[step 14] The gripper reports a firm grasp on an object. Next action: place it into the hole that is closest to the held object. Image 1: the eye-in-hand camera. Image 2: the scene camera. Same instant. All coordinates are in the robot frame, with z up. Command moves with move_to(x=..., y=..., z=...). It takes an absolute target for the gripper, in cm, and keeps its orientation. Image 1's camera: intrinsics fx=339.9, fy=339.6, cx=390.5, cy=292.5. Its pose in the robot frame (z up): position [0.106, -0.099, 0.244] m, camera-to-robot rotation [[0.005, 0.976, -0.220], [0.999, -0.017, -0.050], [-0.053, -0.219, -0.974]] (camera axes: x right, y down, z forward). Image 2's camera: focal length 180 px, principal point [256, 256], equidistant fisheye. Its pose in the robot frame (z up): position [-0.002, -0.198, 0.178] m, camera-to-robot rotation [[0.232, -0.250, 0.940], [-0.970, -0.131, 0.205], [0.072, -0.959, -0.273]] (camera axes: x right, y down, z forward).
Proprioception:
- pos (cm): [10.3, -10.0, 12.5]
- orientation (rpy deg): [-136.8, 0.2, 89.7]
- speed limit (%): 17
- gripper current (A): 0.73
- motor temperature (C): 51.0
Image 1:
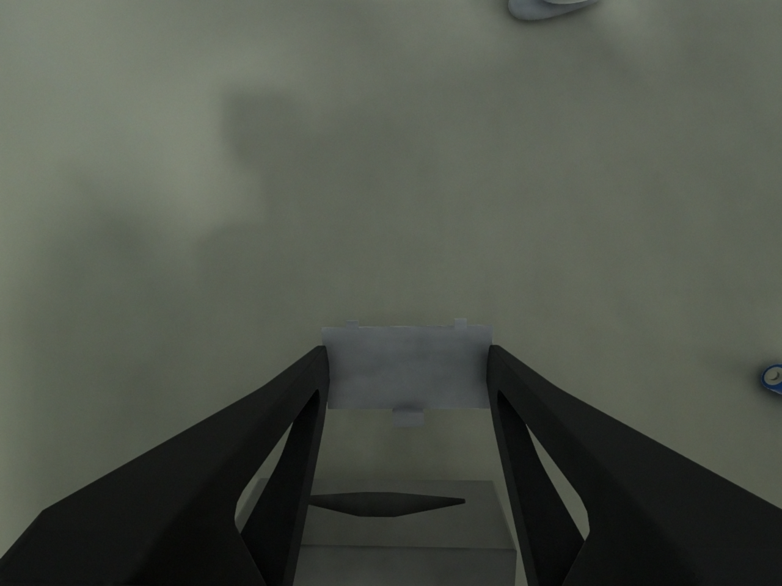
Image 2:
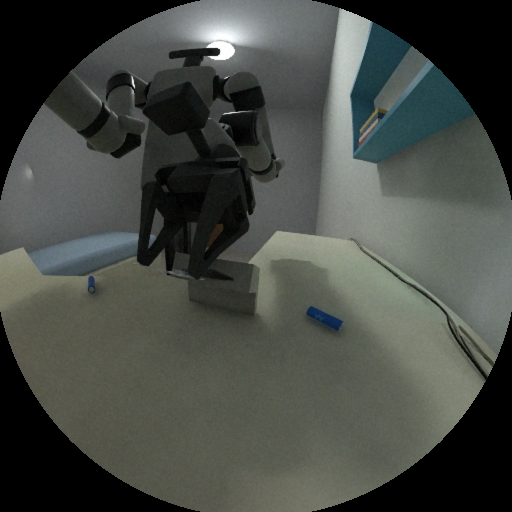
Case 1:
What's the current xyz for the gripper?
[10.3, -10.0, 12.5]
